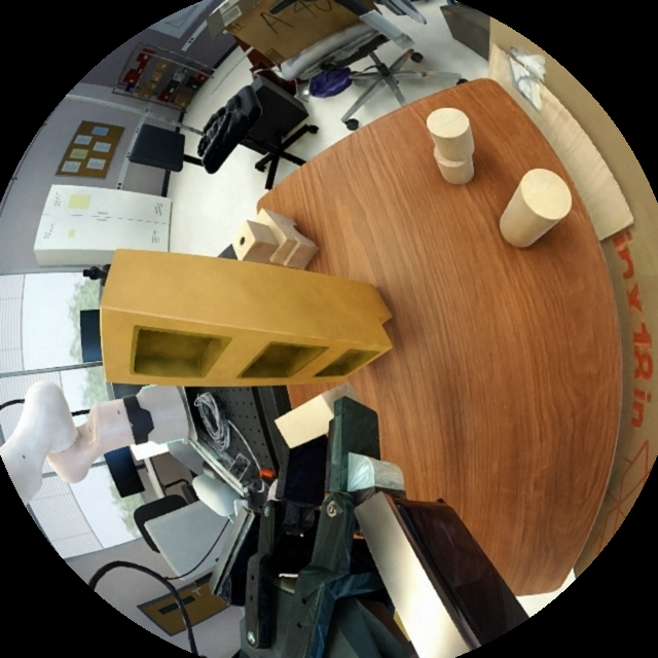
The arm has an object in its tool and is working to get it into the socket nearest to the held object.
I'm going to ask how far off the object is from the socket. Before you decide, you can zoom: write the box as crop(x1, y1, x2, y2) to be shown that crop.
crop(200, 260, 390, 450)
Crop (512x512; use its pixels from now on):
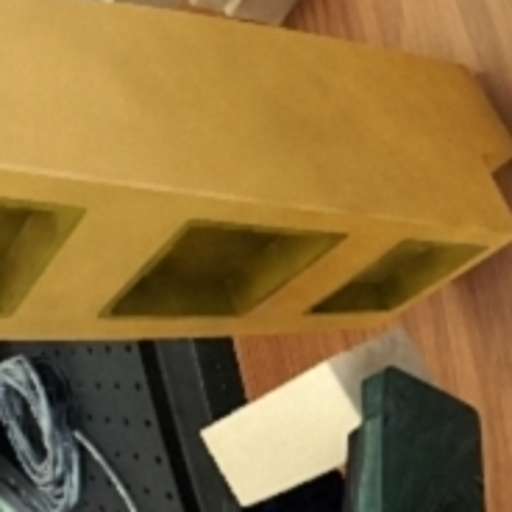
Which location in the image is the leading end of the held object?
(302, 378)
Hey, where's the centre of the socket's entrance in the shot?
(220, 278)
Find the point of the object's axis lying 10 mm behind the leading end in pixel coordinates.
(331, 429)
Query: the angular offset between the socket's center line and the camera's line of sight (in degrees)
67.6
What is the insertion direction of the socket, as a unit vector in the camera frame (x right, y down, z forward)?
[-0.34, -0.83, 0.44]
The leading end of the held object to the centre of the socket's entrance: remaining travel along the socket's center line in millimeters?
23.6 mm
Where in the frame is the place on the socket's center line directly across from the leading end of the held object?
(257, 397)
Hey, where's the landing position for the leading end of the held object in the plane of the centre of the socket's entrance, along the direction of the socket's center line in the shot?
(261, 258)
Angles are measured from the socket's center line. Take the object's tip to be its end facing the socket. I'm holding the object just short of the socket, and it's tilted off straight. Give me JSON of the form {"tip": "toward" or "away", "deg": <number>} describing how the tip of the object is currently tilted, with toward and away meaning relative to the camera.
{"tip": "toward", "deg": 9.2}
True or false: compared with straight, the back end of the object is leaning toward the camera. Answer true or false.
false
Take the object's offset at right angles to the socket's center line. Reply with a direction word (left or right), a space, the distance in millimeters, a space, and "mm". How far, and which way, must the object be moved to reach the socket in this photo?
left 8.4 mm
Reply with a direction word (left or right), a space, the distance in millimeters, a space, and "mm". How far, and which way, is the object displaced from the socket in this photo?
right 8.4 mm
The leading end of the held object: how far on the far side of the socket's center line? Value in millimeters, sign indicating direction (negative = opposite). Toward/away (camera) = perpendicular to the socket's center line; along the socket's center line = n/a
-3.2
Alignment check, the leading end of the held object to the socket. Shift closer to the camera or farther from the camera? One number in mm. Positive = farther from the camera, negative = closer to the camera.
3.2
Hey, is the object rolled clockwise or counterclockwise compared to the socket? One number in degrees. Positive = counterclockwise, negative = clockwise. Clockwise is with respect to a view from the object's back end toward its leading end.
-9.9
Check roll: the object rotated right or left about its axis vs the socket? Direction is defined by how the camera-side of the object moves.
right
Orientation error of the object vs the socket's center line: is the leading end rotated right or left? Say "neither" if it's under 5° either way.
left
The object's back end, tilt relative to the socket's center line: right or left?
right
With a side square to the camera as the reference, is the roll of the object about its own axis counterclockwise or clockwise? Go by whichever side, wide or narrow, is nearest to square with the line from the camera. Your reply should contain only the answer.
counterclockwise
